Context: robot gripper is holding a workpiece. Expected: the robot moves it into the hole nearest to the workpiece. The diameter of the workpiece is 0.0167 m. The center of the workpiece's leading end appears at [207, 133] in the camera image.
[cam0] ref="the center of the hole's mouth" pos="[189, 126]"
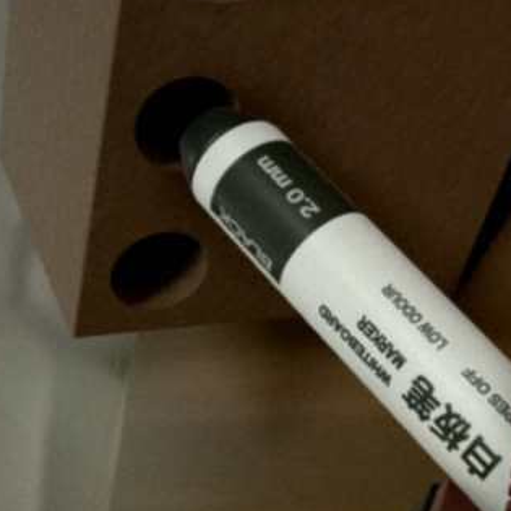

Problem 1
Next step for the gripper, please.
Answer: Swing the workpiece's back end 8° to the left and 16° nearer to the camera, pivoting on its leading end. Move the workpiece 2 mm to the left. Then push it straight in.

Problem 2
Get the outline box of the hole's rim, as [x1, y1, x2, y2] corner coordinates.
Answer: [134, 76, 241, 172]

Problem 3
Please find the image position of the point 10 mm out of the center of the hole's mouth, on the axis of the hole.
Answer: [211, 159]

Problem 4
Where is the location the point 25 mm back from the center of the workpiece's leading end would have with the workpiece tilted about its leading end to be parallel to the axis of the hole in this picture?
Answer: [269, 225]

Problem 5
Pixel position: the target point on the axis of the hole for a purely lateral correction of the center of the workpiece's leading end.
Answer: [197, 139]

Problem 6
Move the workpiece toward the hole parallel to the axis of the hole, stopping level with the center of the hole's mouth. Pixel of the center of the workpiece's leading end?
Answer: [199, 120]
